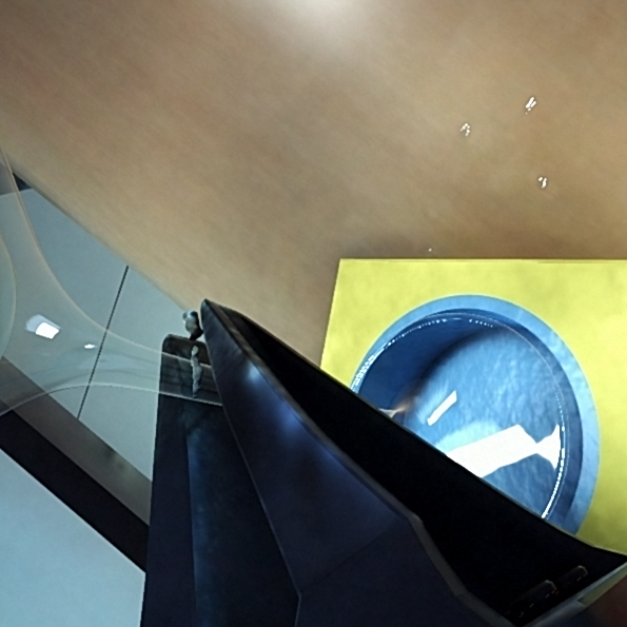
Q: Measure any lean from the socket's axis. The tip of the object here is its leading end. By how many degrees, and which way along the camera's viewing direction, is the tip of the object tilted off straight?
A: 3.3° away from the camera
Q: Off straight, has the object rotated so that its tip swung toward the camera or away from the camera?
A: Away from the camera
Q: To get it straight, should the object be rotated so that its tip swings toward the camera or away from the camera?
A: Toward the camera
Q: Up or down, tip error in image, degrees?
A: Down 5.1°
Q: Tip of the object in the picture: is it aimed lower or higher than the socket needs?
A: lower
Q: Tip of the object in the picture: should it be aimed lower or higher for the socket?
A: higher
